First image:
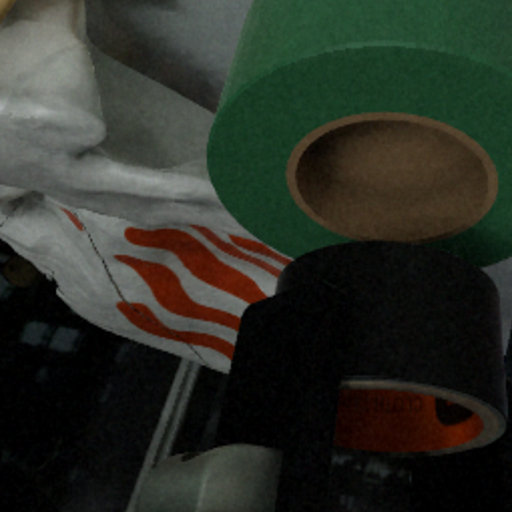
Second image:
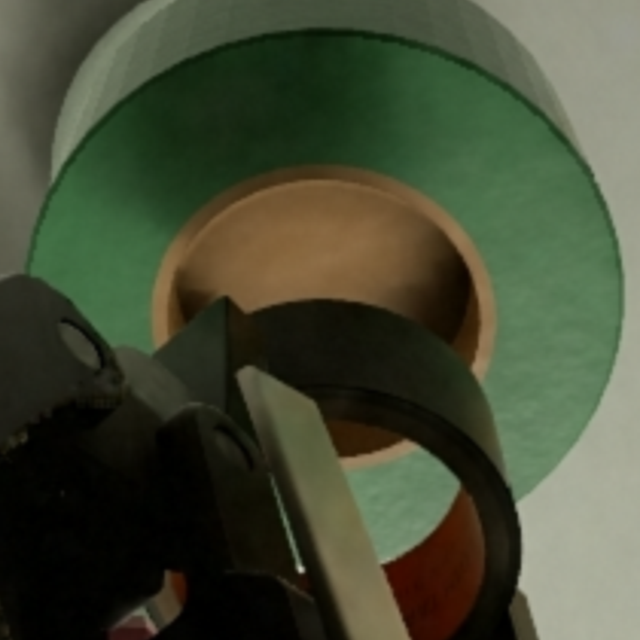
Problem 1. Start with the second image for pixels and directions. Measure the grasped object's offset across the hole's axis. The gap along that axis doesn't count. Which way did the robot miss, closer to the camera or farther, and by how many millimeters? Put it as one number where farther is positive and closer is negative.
+3.0 mm
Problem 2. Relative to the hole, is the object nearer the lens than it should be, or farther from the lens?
Farther
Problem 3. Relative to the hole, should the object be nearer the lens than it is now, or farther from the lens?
Nearer
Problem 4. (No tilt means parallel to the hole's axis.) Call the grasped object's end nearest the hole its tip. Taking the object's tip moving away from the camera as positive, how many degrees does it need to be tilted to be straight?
-2.9°
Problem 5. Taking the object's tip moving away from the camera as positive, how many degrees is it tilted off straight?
2.9°
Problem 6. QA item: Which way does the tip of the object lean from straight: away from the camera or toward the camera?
The tip leans 2.9° away from the camera.
